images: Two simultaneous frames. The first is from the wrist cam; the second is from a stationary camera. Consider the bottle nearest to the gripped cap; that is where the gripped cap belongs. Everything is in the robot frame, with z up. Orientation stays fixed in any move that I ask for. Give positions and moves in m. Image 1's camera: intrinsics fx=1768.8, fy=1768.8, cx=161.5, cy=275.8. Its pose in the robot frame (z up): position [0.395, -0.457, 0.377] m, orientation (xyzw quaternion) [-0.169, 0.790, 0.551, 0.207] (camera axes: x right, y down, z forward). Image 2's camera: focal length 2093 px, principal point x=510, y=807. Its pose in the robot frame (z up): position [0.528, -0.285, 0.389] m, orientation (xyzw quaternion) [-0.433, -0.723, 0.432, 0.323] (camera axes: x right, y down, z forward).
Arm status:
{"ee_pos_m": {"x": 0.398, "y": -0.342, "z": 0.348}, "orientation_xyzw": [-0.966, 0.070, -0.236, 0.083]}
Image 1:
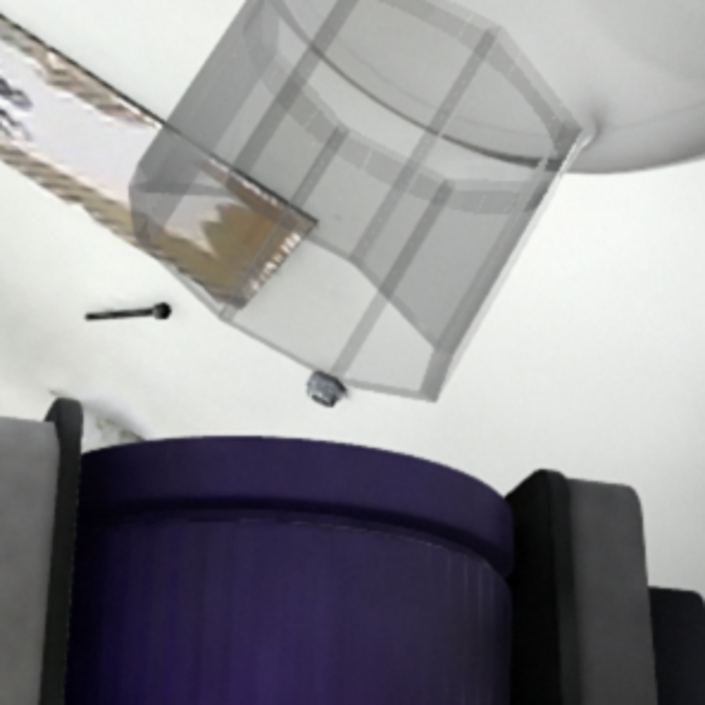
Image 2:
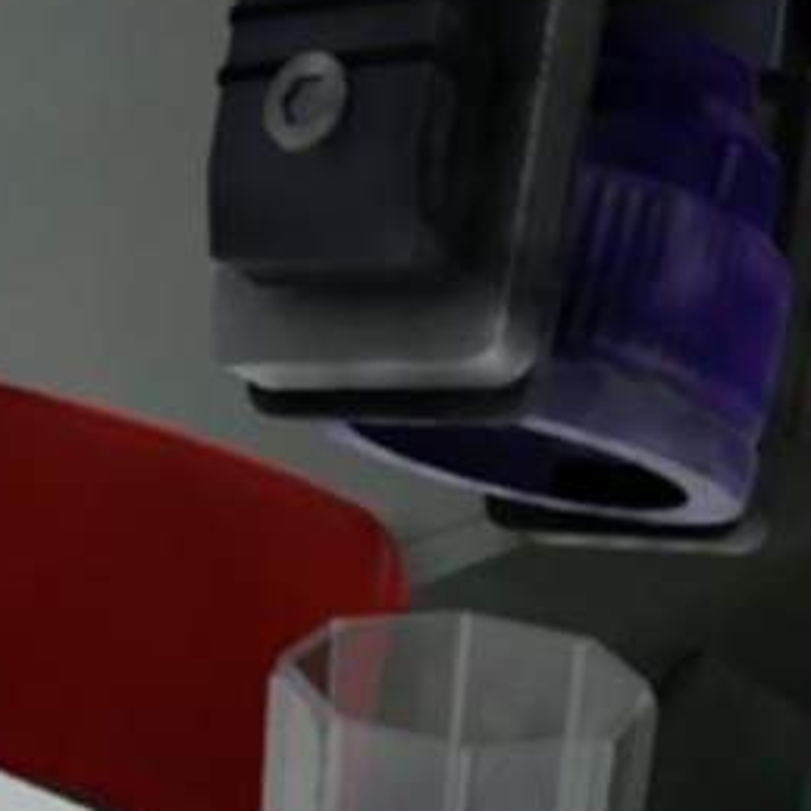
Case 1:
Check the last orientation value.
[-0.966, 0.070, -0.236, 0.083]

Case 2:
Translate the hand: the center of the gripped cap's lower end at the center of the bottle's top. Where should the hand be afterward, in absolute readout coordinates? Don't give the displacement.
{"x": 0.405, "y": -0.341, "z": 0.334}
